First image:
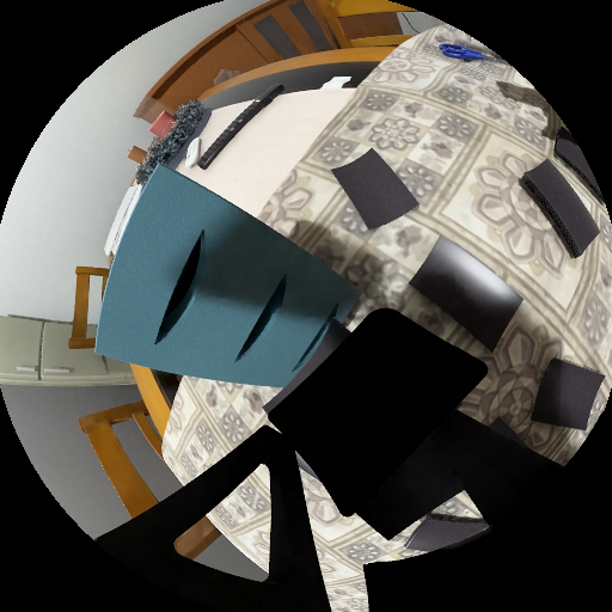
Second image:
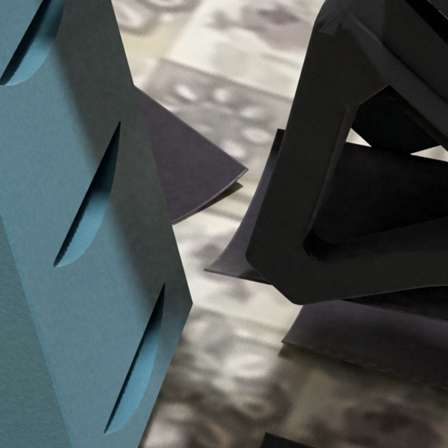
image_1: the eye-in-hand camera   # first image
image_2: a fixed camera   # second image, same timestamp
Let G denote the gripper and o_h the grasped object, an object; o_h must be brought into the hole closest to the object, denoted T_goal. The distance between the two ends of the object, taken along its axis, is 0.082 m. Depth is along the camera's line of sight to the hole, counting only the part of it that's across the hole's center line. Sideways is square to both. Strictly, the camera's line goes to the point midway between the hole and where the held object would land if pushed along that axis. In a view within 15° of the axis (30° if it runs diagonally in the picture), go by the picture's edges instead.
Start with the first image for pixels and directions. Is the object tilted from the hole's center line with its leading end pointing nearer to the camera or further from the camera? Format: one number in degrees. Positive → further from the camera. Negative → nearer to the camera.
-15
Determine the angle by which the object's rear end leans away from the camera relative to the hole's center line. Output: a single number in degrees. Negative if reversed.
15
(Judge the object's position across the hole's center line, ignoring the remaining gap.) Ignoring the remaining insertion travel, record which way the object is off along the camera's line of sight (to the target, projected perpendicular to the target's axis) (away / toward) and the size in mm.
Away, 2.0 mm
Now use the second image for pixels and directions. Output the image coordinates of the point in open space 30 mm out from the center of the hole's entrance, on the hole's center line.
[233, 200]
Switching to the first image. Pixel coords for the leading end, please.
[298, 367]
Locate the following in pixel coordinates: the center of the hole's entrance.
[264, 323]
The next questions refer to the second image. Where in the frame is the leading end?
[241, 210]
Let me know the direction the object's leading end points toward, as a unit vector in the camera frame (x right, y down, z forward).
[-0.94, -0.19, 0.28]
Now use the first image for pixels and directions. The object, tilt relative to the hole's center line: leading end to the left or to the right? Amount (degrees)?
left, 3°
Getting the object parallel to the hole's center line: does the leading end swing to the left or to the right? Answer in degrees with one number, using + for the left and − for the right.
-3
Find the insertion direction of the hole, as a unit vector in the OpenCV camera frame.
[-0.53, -0.46, 0.72]
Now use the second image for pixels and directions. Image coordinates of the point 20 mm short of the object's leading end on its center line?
[338, 229]
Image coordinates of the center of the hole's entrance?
[93, 209]
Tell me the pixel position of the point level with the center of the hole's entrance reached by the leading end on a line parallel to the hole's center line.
[93, 218]
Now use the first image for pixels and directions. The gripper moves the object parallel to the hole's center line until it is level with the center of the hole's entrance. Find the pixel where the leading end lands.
[266, 326]
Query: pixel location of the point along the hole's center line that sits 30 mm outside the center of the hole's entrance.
[295, 362]
